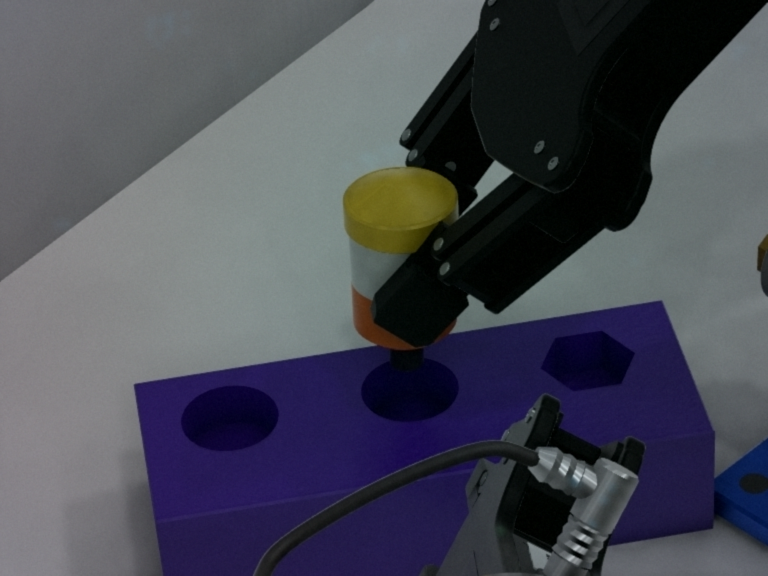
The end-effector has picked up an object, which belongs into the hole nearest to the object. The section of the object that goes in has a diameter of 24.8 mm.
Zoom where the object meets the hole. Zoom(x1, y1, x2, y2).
zoom(170, 120, 530, 480)
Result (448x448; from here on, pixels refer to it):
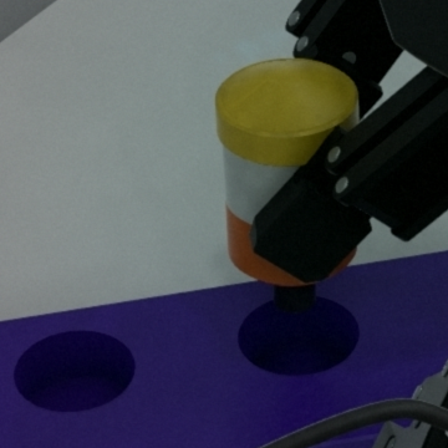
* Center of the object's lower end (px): (294, 302)
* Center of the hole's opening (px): (298, 334)
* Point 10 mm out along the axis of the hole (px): (295, 299)
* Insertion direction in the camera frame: [0.06, 0.77, 0.63]
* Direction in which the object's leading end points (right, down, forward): [0.04, 0.82, 0.57]
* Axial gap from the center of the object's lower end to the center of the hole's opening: 9 mm
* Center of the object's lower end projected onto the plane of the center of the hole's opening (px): (297, 335)
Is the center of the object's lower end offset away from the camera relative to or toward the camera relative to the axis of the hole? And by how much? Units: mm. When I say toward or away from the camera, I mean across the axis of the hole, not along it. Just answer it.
0 mm
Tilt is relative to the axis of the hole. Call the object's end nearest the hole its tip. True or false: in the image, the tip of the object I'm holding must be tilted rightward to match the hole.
True
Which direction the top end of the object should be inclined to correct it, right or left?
It should be inclined to the left.
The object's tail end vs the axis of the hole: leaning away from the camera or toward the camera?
Away
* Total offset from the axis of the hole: 0 mm
